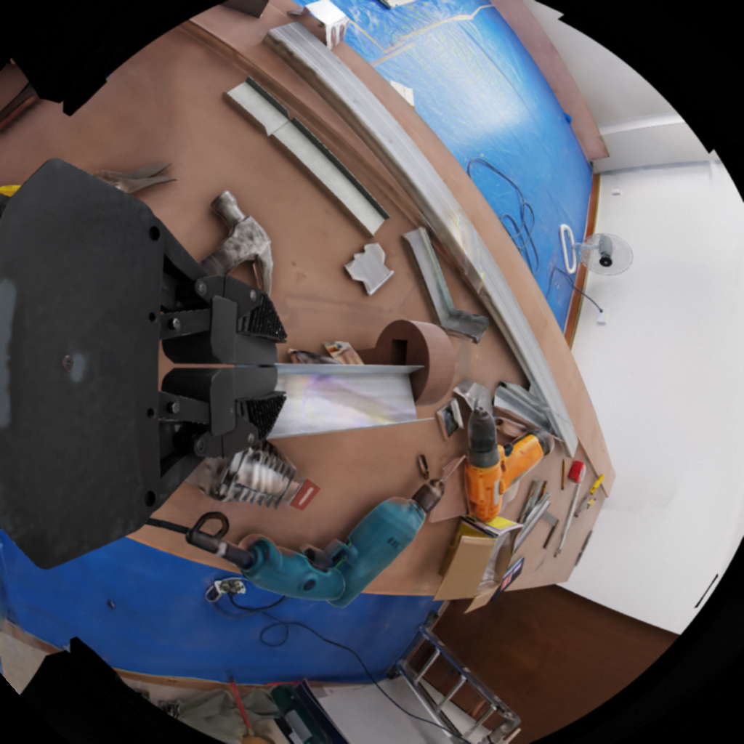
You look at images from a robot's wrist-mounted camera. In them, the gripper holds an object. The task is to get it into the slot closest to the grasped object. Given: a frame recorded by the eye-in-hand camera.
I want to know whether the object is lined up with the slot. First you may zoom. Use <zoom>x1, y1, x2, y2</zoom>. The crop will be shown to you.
<zoom>250, 270, 510, 530</zoom>
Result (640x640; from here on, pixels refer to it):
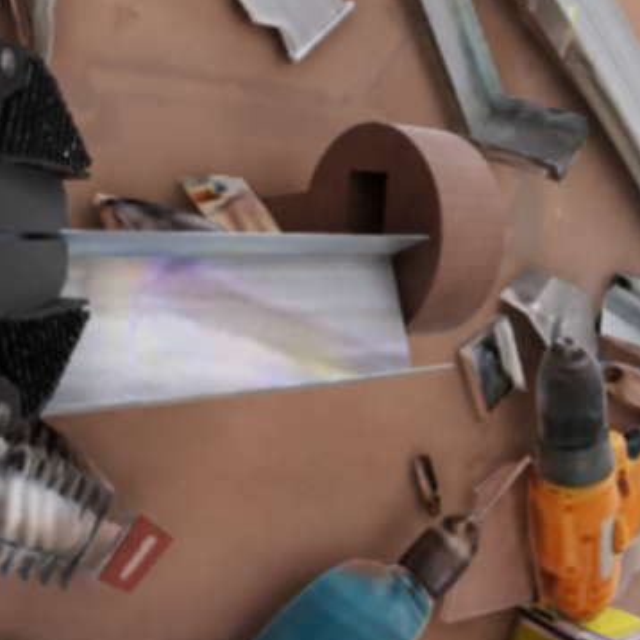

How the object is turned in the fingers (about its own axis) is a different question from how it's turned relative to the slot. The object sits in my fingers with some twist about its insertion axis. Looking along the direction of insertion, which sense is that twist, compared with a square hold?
Counterclockwise

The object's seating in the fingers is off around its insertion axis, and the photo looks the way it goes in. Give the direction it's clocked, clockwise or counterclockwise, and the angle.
counterclockwise, 17.3°

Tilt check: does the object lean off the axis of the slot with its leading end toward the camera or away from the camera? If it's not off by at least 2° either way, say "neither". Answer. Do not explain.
neither

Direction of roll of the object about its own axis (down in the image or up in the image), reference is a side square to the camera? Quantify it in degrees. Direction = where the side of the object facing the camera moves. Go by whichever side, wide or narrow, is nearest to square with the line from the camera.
11.0° up

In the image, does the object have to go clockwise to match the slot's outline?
Yes.

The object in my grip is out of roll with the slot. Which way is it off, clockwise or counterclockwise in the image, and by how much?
Counterclockwise, by 22.7°.

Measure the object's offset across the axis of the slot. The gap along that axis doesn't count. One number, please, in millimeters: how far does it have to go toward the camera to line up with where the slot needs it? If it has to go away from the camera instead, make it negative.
-30.9 mm

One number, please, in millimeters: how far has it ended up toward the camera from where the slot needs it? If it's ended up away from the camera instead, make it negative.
+30.9 mm

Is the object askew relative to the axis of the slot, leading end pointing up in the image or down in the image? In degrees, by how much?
0.3° down

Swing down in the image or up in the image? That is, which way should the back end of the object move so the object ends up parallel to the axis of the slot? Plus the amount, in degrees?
0.3° down

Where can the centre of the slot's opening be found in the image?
(364, 230)

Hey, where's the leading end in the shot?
(420, 307)

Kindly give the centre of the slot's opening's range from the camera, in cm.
29.6 cm

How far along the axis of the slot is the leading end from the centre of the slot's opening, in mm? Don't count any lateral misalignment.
1.8 mm

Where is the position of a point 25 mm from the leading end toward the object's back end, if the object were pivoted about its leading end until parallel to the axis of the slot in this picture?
(363, 311)

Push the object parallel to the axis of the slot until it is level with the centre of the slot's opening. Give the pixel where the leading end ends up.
(424, 307)
